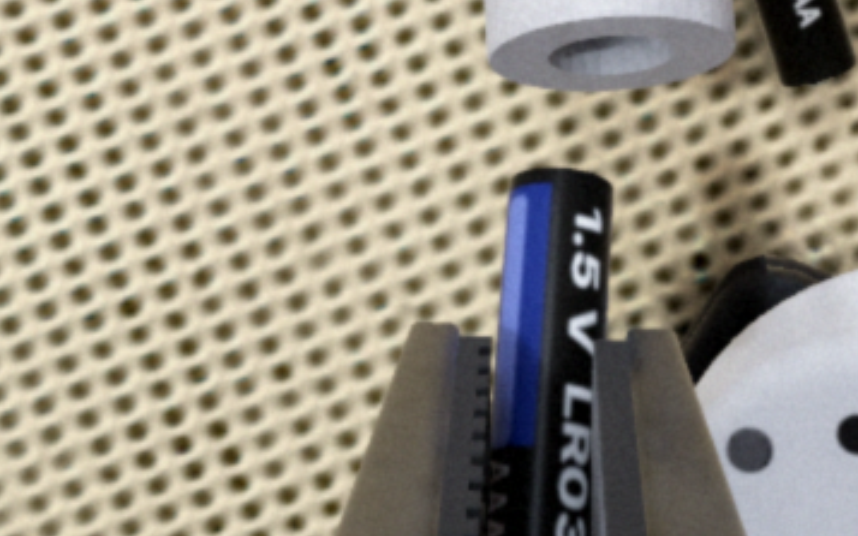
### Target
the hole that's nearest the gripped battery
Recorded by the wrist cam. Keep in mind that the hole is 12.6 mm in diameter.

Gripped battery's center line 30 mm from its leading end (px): (541, 490)
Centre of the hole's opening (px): (612, 55)
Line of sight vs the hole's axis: 73°
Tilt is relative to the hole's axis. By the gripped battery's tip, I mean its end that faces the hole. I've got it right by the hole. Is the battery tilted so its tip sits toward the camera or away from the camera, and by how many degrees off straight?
Tip away from the camera, 6°
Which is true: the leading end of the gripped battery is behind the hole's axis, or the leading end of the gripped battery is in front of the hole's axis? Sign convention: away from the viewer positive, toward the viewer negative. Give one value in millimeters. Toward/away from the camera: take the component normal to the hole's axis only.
7.3
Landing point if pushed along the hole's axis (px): (555, 80)
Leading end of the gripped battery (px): (561, 180)
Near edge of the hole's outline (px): (611, 35)
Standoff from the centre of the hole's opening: 10.4 mm
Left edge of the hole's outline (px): (547, 59)
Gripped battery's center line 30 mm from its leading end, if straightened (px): (581, 495)
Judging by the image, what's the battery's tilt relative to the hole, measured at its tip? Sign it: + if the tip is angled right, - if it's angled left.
7°
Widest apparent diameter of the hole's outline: 128 px
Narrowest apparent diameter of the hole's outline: 38 px
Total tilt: 9°
